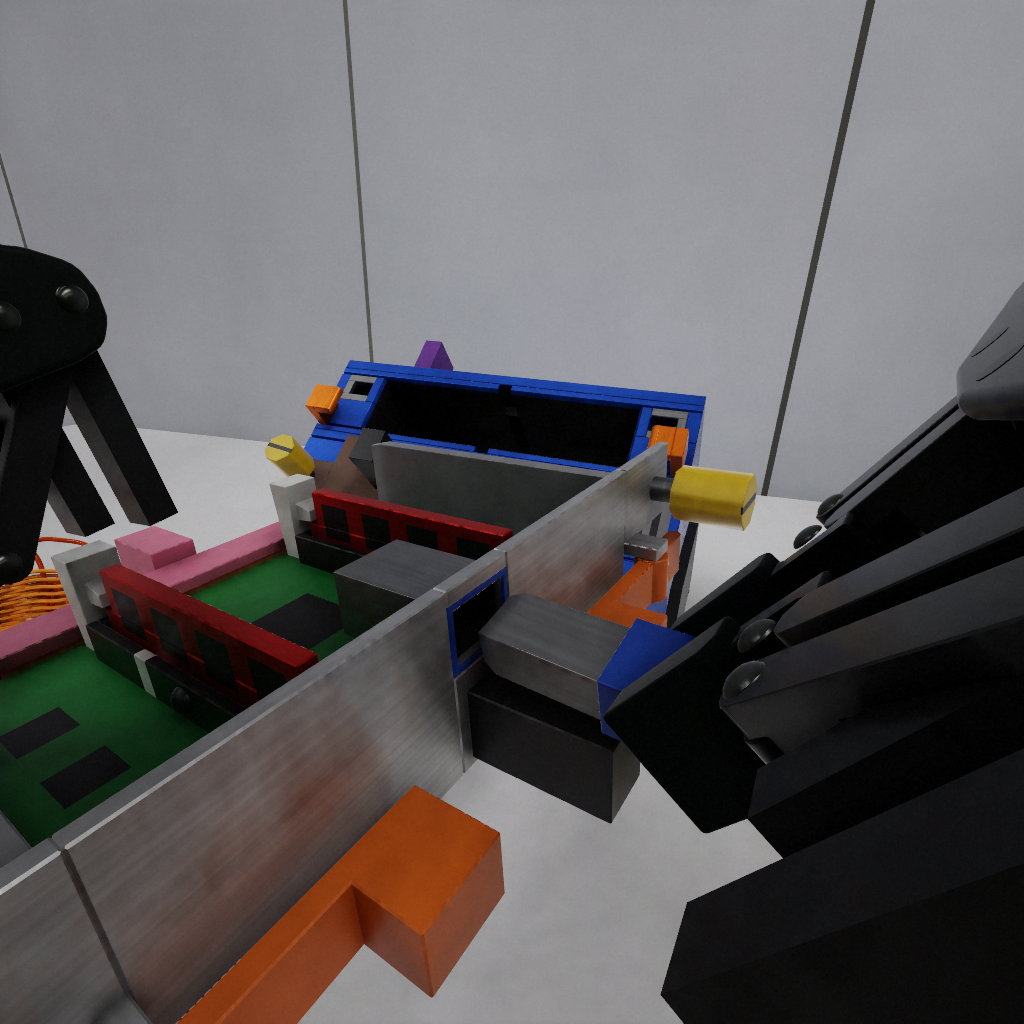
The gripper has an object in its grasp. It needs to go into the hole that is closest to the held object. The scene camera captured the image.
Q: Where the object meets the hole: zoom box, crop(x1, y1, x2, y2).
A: crop(410, 500, 680, 770)
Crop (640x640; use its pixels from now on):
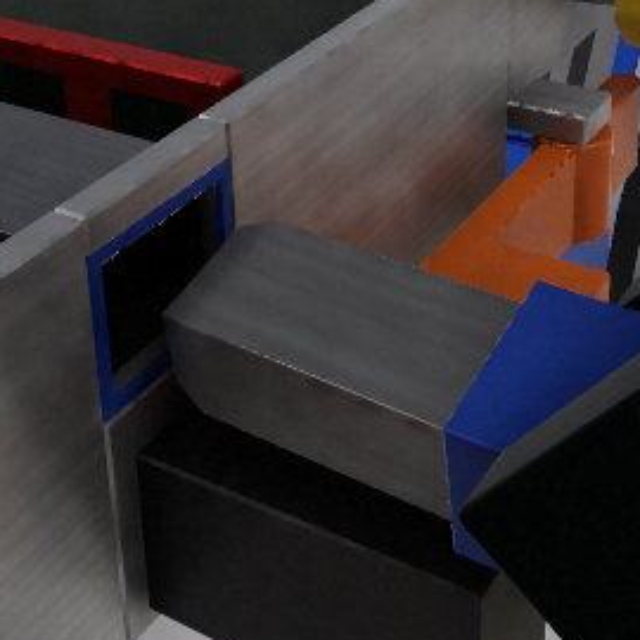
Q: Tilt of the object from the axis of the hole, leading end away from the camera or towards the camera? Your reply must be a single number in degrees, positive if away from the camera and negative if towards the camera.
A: -1
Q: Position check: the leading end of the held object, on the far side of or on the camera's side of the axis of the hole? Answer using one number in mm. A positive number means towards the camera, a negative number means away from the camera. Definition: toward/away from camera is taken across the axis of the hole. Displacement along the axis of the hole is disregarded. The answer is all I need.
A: -0.4
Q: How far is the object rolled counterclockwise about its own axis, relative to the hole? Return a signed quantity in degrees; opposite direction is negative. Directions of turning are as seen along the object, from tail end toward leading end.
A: 13
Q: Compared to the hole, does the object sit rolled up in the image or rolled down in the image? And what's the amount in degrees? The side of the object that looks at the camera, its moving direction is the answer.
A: down, 13°
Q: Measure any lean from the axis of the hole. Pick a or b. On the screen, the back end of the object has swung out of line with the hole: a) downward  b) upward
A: a
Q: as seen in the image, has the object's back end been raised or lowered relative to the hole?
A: it's been lowered.
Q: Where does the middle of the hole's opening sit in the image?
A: (170, 286)
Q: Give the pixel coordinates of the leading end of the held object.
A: (207, 302)
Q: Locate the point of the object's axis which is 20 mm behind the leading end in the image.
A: (453, 396)
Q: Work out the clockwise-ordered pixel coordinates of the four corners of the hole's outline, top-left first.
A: (108, 267), (216, 189), (224, 303), (120, 390)
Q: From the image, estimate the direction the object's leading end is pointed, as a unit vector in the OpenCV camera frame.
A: [-0.82, -0.21, 0.53]
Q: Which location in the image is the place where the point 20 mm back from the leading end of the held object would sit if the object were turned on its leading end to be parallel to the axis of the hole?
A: (454, 385)
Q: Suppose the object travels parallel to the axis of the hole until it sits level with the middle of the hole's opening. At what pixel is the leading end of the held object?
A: (171, 290)
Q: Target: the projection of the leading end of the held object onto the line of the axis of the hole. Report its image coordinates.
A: (205, 298)
